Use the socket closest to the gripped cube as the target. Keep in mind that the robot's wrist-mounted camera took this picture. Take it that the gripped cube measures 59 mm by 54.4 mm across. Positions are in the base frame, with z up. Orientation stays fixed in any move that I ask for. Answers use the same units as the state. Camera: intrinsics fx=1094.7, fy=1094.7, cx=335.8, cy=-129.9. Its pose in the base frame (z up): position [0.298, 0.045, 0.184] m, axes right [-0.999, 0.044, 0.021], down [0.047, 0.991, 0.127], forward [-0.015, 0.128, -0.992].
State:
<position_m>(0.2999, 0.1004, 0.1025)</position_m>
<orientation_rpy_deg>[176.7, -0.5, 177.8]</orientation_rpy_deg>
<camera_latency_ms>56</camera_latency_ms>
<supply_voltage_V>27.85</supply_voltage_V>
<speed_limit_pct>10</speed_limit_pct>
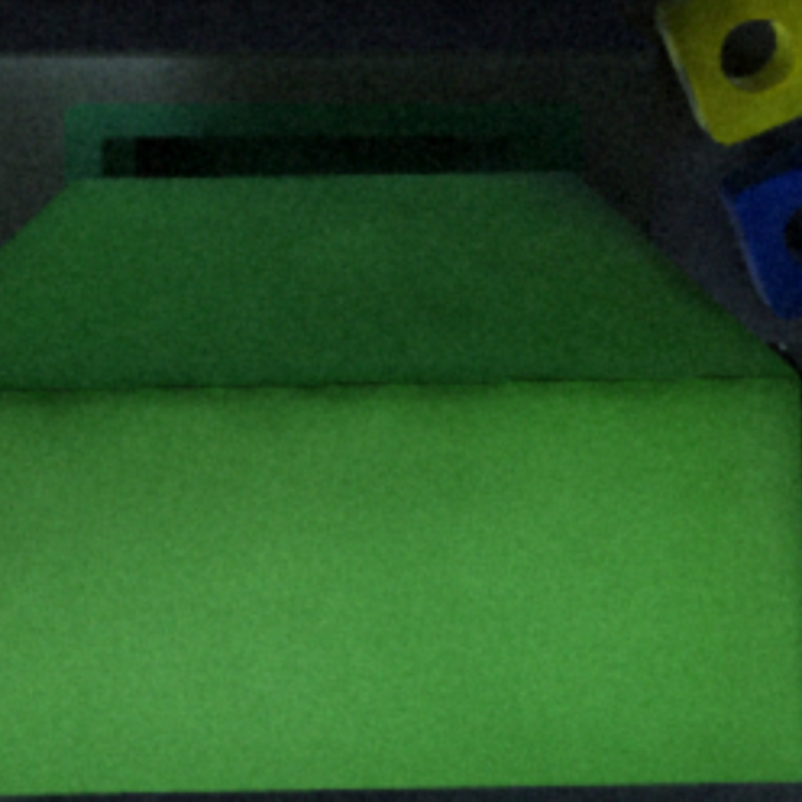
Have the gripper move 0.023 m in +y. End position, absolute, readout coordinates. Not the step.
(0.2999, 0.1234, 0.1025)
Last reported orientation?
[176.7, -0.5, 177.8]
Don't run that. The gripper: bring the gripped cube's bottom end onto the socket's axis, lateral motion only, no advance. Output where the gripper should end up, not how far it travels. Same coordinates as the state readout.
(0.3001, 0.1042, 0.1025)
